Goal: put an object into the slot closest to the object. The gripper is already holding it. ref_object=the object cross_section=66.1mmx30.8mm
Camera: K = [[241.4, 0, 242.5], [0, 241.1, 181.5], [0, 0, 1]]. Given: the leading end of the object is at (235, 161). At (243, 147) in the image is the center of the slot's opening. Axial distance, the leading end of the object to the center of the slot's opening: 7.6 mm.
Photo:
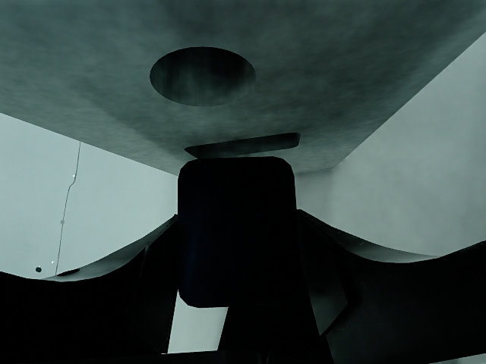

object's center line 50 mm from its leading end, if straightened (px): (243, 244)
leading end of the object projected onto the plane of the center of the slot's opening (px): (234, 149)
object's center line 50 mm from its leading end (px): (238, 245)

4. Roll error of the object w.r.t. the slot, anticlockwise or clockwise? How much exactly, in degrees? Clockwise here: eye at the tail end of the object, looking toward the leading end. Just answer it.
clockwise, 10°
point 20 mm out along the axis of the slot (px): (246, 179)
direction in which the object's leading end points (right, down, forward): [-0.04, -0.99, 0.16]

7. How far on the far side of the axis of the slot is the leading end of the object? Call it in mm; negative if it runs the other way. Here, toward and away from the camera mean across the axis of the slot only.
+2.2

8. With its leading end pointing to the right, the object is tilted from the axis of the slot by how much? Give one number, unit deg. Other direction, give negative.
+3

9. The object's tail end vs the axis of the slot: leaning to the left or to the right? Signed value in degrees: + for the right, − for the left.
-3
